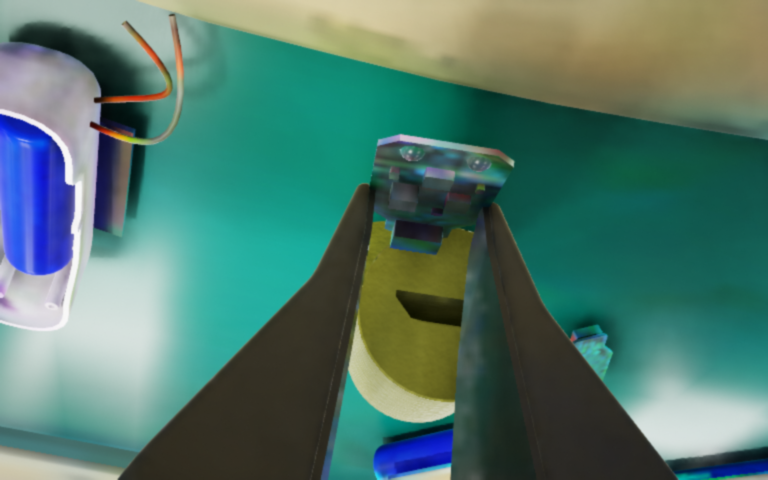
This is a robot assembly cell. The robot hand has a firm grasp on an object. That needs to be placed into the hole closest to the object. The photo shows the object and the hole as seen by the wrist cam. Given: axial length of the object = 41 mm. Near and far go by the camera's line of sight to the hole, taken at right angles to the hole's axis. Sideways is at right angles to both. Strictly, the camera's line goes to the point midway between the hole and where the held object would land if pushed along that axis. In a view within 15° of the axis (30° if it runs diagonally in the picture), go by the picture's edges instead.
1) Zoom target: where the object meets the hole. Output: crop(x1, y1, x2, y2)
crop(240, 50, 600, 410)
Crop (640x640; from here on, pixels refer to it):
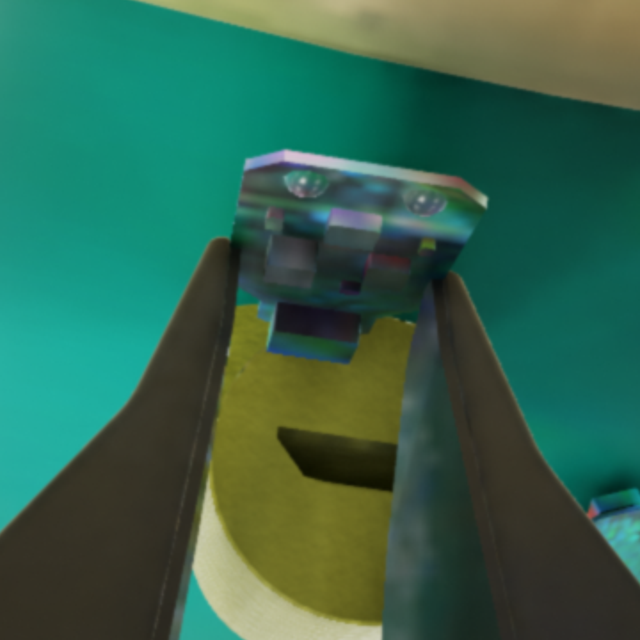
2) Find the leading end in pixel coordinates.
[309, 339]
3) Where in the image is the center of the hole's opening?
[367, 463]
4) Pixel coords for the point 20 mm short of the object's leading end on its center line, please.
[335, 274]
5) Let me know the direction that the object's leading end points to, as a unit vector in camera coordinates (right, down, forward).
[-0.09, 0.31, 0.95]
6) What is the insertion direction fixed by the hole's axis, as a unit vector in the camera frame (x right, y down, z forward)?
[-0.09, 0.29, 0.95]
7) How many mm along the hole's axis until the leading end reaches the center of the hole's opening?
19.1 mm
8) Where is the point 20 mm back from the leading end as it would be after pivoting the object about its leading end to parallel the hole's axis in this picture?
[337, 277]
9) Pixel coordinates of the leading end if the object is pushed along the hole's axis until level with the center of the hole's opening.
[289, 386]
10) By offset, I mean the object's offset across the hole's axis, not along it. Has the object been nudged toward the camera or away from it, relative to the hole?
Away from it
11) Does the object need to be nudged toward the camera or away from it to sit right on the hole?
Toward it
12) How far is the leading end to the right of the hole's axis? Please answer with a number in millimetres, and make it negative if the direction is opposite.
-12.6
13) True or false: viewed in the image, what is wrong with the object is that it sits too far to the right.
False
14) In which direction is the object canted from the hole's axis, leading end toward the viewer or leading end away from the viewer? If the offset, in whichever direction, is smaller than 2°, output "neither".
neither
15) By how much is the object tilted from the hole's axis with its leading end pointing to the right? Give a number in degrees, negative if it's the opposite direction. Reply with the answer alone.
1
